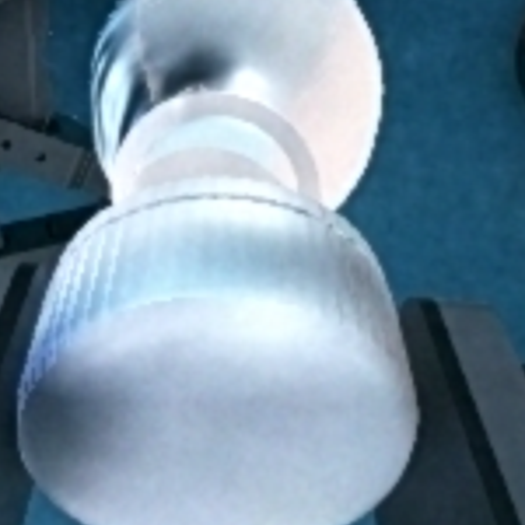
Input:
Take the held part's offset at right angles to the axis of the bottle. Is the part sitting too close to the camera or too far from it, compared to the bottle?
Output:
Too close

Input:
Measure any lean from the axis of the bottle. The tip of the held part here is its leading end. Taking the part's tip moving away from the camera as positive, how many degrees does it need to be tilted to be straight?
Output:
15°

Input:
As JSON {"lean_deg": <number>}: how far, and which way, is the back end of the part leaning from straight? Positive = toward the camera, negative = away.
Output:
{"lean_deg": -15}

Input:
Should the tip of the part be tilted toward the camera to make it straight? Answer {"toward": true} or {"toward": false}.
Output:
{"toward": false}

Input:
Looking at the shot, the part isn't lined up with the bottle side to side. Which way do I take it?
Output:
Left

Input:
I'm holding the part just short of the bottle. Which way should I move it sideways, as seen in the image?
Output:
Left.

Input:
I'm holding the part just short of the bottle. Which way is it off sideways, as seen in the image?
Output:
Right.

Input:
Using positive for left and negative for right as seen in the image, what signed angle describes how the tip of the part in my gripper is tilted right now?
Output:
5°

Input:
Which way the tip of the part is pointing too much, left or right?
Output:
It points too much to the left.
